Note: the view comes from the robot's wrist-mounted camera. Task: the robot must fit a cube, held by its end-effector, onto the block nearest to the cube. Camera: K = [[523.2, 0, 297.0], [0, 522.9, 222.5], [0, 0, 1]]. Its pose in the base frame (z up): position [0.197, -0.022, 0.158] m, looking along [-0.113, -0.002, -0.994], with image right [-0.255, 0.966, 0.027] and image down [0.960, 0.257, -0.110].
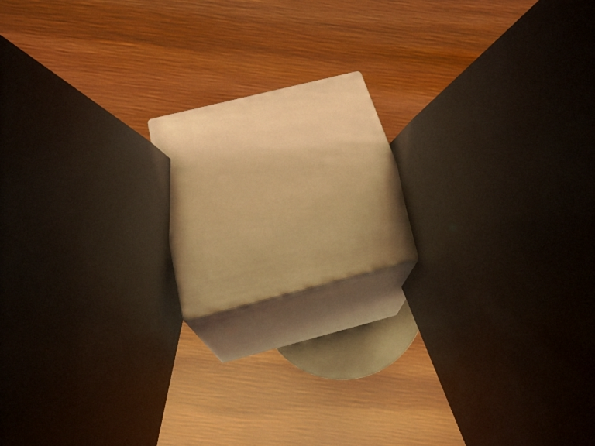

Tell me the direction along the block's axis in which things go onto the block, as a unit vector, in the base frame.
[0.00, 0.00, -1.00]
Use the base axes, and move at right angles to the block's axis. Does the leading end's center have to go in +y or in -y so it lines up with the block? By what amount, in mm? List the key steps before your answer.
Move right ≈ 9.9 mm, along [-0.26, 0.97, 0.00]
Move down in the image ≈ 5.8 mm, along [0.97, 0.26, 0.00]
y: 9.9 × 0.97 + 5.8 × 0.26 = 11.1 mm
Answer: +y, 11.1 mm
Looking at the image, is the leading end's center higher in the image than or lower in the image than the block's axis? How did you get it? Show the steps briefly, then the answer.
Leading end at (289, 259), block at (342, 292)
Gap along the axis ≈ 5.4 mm
Pushed straight on, it lands at (288, 261)
Its miss has a component of 31.8 px up in the image
Scale that way ≈ 5.45 px/mm
Offset = 31.8 / 5.45 = 5.8 mm
Answer: Higher
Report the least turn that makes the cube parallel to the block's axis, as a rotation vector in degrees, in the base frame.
[-7, 16, 0]
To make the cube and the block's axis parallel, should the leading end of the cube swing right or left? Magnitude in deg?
Left, 2°
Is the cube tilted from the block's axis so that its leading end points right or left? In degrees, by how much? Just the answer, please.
Right, 2°
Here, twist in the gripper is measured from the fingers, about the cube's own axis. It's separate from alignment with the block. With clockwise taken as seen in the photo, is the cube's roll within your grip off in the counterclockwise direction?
Yes
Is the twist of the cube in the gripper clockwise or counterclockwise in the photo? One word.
counterclockwise
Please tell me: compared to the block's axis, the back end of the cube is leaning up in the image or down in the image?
Up
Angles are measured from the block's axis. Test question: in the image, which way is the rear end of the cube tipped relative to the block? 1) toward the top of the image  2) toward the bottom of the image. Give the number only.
1
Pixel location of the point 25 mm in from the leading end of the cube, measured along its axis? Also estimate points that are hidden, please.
(283, 195)
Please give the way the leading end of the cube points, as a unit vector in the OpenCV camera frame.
[0.02, 0.40, 0.91]
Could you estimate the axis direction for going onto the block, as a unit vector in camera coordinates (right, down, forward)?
[-0.03, 0.11, 0.99]
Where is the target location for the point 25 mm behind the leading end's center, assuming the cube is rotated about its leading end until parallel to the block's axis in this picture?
(291, 252)
